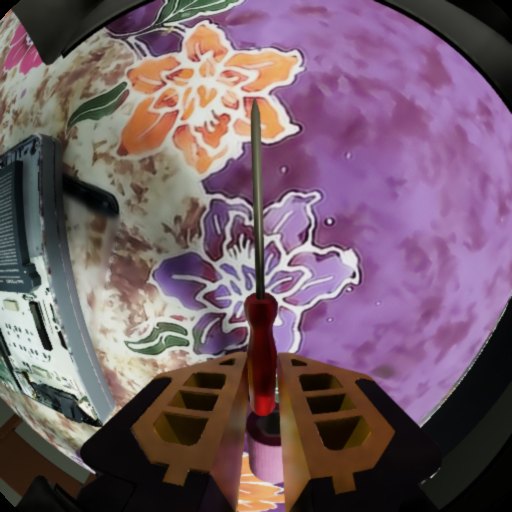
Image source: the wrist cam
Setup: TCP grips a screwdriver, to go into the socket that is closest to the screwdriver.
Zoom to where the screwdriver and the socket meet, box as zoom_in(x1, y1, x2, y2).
zoom_in(200, 300, 330, 430)
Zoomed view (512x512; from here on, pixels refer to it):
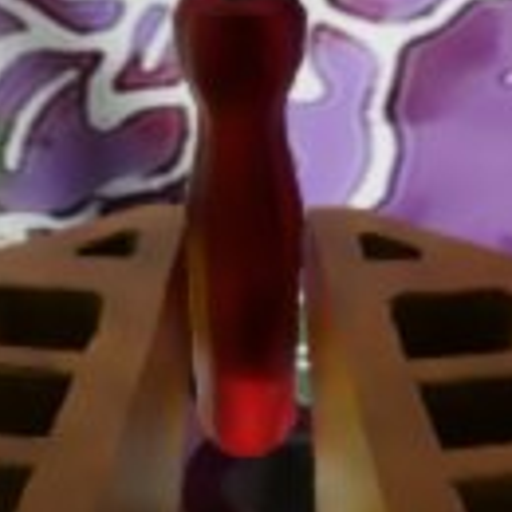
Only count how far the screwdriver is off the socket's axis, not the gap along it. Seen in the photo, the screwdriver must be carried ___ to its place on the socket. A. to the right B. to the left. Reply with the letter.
A
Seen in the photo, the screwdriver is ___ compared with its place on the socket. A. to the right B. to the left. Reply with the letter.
B
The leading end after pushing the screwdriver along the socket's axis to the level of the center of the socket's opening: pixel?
(248, 465)
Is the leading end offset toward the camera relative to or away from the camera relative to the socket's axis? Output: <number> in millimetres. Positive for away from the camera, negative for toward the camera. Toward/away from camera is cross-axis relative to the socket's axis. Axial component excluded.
2.9
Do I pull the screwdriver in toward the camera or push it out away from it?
Pull it in toward the camera, 2.9 mm.
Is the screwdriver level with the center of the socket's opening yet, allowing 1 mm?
no
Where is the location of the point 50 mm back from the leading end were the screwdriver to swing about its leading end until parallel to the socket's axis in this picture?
(243, 52)
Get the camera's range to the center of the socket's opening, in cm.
11.8 cm
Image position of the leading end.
(248, 433)
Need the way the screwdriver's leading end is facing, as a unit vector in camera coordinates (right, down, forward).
[0.03, 0.96, 0.28]
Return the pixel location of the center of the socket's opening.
(302, 484)
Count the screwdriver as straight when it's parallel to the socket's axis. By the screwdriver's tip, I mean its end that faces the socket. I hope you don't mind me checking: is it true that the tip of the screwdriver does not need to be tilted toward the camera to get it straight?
No
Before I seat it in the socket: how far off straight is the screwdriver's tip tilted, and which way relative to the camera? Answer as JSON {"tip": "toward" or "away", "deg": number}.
{"tip": "away", "deg": 5}
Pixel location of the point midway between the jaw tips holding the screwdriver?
(245, 242)
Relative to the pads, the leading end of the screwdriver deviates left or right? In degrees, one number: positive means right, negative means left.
1
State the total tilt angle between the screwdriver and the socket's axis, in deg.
5 deg
